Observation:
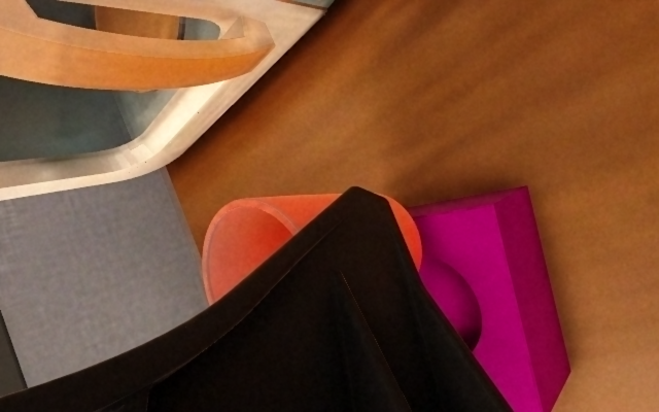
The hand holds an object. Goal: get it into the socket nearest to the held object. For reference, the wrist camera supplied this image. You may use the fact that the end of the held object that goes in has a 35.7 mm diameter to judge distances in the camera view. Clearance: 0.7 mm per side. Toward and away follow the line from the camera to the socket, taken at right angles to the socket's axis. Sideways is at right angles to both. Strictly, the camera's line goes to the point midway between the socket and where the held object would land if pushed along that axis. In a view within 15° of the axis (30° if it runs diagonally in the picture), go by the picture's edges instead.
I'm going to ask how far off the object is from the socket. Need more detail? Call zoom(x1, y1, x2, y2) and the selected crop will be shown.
zoom(210, 32, 590, 412)
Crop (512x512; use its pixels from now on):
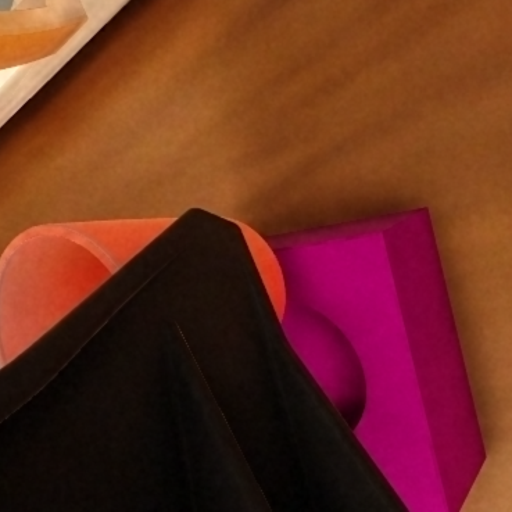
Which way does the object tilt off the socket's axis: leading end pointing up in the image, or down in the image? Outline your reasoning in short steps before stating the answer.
Leading end at [227, 284]
10 mm back along its center line: [203, 294]
If it were straight, that would be at [203, 296]
The difference has a component of 1.8 px up in the image
At about 4.44 px/mm, that's 1.8 / 4.44 = 0.4 mm
Its back end leans asin(0.4 / 10) = 2° that way, so its leading end points down in the image
=> down
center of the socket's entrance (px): [291, 374]
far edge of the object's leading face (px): [185, 314]
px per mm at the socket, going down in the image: 4.3
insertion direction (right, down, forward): [0.63, -0.20, 0.75]
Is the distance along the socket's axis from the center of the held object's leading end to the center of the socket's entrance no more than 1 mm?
no
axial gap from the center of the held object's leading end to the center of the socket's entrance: 7.0 mm
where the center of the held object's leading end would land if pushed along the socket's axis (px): [243, 277]
